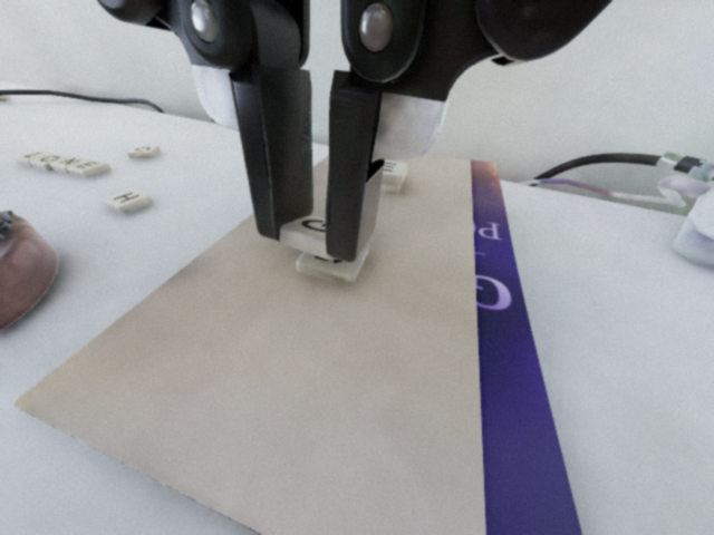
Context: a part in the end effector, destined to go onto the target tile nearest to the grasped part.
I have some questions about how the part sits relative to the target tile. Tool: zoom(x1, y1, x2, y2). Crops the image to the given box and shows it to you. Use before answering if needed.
zoom(190, 160, 380, 350)
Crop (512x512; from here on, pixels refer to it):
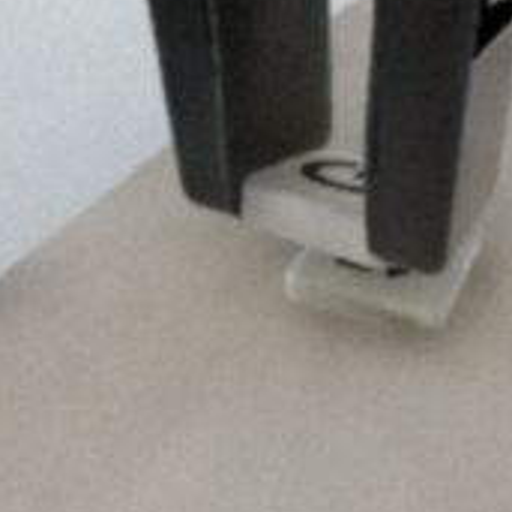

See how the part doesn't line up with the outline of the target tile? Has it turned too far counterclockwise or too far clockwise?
clockwise

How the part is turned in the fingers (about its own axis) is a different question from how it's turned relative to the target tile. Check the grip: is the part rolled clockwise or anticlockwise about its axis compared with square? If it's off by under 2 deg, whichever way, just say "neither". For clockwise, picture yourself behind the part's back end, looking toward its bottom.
clockwise

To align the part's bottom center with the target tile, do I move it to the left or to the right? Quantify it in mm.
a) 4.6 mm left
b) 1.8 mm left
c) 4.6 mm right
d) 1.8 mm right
c

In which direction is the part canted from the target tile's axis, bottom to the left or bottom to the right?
left

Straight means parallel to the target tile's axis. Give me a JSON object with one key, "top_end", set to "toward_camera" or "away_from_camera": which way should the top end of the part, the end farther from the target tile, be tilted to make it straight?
{"top_end": "toward_camera"}

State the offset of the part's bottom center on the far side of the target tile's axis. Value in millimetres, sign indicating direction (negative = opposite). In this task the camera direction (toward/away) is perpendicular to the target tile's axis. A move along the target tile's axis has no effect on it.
-2.7

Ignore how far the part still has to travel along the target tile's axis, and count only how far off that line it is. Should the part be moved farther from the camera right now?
Yes

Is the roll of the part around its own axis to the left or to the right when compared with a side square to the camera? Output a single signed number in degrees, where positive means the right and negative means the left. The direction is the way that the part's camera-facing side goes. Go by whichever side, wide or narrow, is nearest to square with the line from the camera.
-31.0
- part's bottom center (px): [347, 221]
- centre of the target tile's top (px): [388, 245]
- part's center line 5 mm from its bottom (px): [351, 178]
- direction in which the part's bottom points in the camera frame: [-0.17, 0.90, 0.41]
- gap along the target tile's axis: 5.9 mm
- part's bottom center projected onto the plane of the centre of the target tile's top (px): [350, 261]
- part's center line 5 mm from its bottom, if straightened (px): [344, 183]
